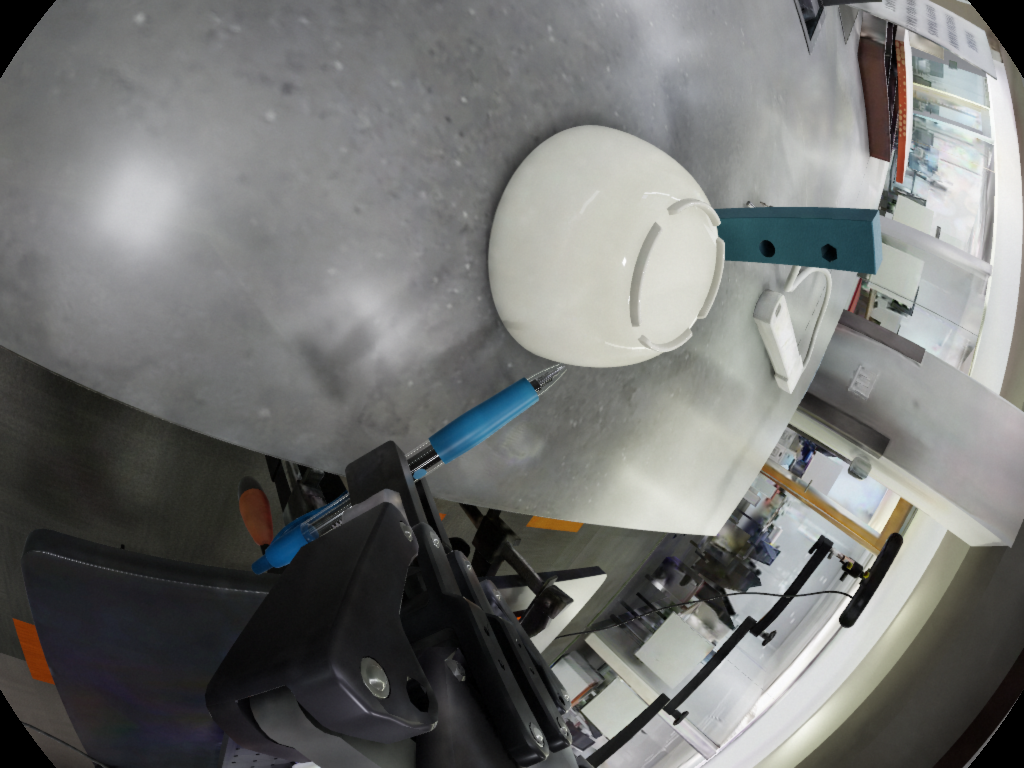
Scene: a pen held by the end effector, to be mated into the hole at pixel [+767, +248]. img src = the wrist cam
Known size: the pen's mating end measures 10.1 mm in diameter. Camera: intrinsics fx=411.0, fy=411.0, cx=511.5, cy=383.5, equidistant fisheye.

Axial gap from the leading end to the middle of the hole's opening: 153.0 mm

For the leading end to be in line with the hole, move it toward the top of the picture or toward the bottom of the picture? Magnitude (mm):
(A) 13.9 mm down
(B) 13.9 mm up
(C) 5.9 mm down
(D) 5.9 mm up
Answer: A

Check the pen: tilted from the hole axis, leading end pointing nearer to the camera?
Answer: Yes

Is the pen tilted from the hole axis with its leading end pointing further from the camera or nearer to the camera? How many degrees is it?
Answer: 9° nearer
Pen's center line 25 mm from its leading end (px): (506, 405)
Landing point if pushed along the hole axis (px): (754, 227)
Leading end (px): (563, 366)
